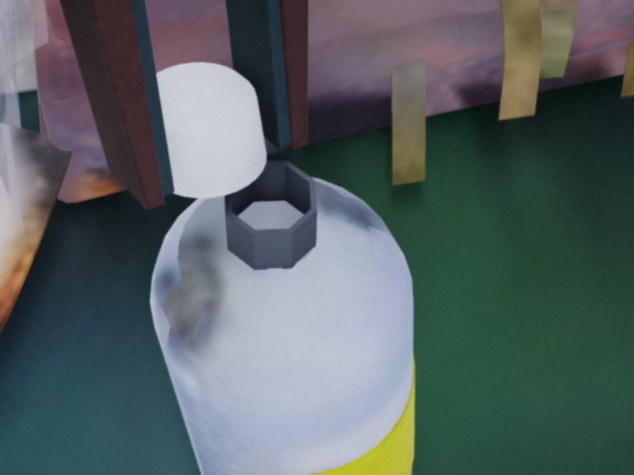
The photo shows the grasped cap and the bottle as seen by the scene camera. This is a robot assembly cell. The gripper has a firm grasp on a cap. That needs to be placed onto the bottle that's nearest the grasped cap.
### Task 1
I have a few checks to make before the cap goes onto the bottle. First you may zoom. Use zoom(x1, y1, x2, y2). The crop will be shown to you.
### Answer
zoom(80, 0, 420, 340)
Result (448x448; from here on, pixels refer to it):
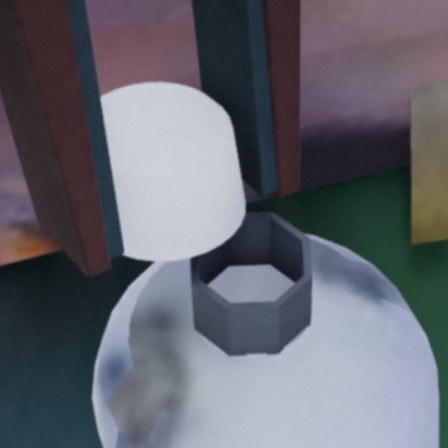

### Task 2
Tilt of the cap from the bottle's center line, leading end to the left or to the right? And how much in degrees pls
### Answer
right, 2 degrees

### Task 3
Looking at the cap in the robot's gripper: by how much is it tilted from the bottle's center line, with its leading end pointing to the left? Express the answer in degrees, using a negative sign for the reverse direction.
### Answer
-2

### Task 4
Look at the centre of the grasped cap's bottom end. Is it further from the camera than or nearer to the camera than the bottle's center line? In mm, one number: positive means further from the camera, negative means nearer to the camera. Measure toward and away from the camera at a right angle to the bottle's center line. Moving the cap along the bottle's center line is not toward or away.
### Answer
5.6

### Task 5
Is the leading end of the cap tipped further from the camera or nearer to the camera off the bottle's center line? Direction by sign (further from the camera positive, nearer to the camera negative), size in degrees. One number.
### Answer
-12

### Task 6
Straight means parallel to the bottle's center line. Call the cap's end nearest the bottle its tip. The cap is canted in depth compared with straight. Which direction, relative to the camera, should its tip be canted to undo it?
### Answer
Away from the camera

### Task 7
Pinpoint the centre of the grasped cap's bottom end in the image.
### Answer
[167, 210]

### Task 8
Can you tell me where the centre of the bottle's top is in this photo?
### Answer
[251, 258]

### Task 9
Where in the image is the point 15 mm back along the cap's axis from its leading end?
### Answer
[159, 142]

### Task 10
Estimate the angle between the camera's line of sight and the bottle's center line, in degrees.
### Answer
37 degrees

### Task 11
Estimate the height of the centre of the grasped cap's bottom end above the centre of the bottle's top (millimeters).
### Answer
8.3 mm

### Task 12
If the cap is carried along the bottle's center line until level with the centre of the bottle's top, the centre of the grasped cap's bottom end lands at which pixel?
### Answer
[169, 238]

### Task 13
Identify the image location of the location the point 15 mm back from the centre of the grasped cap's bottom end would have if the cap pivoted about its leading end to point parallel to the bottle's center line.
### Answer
[162, 155]
